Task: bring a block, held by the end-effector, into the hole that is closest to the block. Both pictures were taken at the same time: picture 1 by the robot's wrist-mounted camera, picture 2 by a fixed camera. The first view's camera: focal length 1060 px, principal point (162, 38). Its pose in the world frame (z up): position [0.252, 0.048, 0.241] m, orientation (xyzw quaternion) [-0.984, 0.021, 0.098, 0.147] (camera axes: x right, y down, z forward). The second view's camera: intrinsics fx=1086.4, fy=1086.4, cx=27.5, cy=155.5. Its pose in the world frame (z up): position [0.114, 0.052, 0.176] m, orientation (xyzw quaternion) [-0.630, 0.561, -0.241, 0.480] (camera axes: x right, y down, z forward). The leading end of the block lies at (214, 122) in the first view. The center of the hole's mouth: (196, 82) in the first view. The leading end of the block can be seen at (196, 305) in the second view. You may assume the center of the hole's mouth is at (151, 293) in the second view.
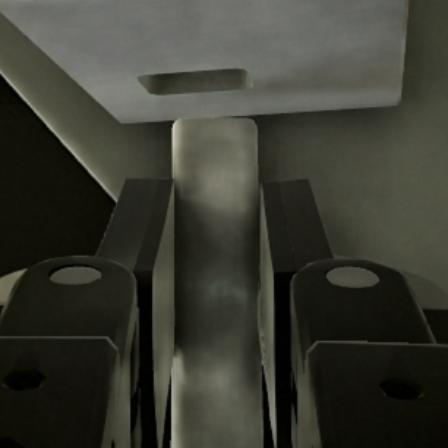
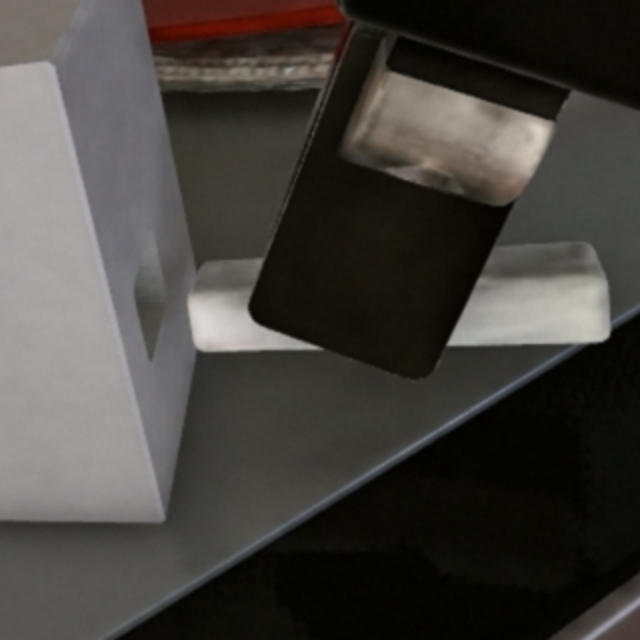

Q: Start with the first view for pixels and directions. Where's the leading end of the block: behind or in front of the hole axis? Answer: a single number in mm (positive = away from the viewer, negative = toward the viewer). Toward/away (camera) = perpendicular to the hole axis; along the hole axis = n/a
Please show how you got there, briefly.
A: The first view: leading end at (214, 122), hole at (196, 82)
The second view: leading end at (196, 305), hole at (151, 293)
Let g be the gap along the axis, d the offset away from the first view's camera, and s the offset to the right in the first view
s ≈ 2.4 mm
In the first view it looks 5.8 mm out along the axis: 0.97 g + 0.25 d = 5.8
In the second view it looks 1.9 mm across the axis (down is positive): 0.9 d - 0.44 s = 1.9
Solving: g = 5.1 mm, d = 3.3 mm
Answer: +3.3

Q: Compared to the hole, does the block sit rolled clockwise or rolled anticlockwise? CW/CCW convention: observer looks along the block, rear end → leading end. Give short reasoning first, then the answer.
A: Across its leading end, its midline runs from (172, 122) to (255, 122)
Matched to the hole, that would run from (173, 123) to (255, 120)
So it's rolled about 10° clockwise
Answer: Clockwise

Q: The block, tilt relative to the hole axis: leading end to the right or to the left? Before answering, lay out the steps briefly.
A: Leading end at (214, 122)
30 mm back along its center line: (215, 339)
If it were straight, that would be at (222, 339)
The difference has a component of 6.7 px to the left
At about 7.39 px/mm, that's 6.7 / 7.39 = 0.9 mm
Its rear end leans asin(0.9 / 30) = 2° that way, so its leading end points to the right
Answer: Right

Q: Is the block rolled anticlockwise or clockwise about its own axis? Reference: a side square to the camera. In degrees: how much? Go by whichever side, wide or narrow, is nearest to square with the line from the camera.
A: Clockwise, 2 deg

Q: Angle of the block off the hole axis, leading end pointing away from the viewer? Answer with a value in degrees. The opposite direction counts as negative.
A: 0

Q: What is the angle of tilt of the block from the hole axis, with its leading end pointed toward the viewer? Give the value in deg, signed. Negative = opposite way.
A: 0

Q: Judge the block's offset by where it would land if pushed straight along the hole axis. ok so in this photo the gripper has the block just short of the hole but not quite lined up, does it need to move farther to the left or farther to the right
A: farther to the left
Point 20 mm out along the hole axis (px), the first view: (200, 224)
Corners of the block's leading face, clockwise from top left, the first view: (172, 115), (257, 115), (253, 128), (172, 128)
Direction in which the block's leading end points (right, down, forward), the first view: [0.01, -0.96, 0.29]
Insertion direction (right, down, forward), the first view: [-0.02, -0.96, 0.29]
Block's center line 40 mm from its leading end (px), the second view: (531, 293)
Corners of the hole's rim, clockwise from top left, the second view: (151, 223), (167, 297), (150, 368), (132, 290)
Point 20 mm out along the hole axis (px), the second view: (309, 284)
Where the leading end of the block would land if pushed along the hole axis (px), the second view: (158, 307)
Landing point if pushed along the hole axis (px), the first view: (212, 87)

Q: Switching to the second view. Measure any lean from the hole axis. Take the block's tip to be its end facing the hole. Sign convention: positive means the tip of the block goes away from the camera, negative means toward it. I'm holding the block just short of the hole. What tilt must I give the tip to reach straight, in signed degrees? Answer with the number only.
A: -2
